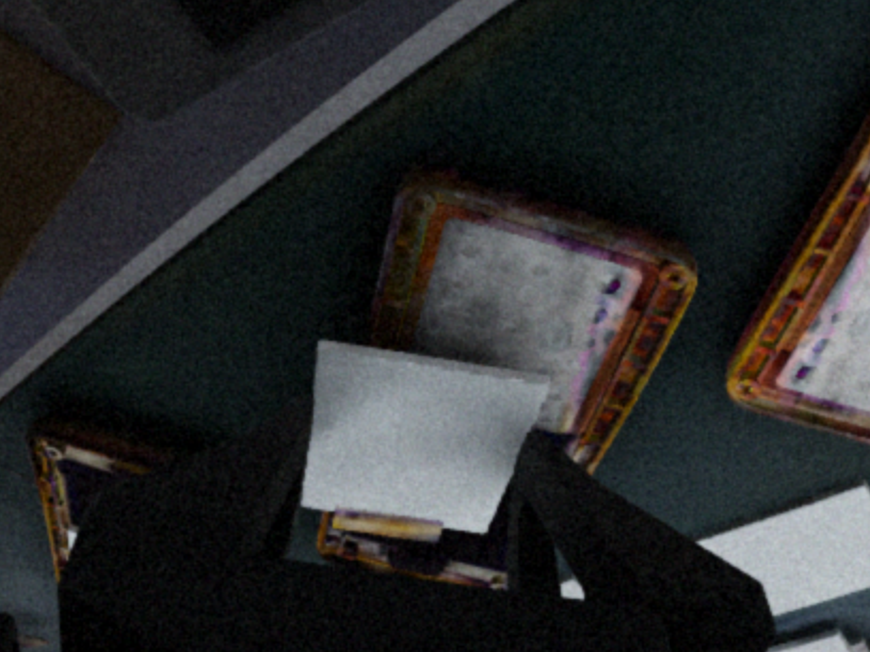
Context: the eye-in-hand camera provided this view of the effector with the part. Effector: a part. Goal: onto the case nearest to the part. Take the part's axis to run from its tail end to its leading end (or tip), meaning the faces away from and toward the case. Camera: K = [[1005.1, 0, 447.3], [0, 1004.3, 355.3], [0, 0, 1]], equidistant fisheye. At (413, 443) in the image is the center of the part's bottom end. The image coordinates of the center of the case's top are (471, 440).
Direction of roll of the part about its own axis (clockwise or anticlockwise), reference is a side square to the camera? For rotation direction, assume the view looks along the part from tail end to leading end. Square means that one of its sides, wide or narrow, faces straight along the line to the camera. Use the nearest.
clockwise
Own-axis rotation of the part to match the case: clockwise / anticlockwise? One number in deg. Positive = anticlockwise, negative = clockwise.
-2
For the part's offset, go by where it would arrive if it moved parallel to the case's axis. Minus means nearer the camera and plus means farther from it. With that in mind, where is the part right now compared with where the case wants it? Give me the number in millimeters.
-6.8 mm
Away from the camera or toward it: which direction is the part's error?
Toward the camera.
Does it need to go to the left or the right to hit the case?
right
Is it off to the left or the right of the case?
left
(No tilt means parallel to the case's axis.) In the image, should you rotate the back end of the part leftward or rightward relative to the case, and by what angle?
Leftward, 5°
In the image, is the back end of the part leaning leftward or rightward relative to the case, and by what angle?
Rightward, 5°
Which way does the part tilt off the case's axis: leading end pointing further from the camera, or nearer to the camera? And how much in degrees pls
7° nearer
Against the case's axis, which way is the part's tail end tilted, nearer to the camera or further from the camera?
further
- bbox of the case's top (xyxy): [310, 169, 713, 610]
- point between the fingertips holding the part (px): (415, 439)
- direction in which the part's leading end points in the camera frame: [0.07, -0.79, 0.61]
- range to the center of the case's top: 21.0 cm
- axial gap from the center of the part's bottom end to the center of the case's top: 9.3 mm
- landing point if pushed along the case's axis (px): (420, 408)
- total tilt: 8°
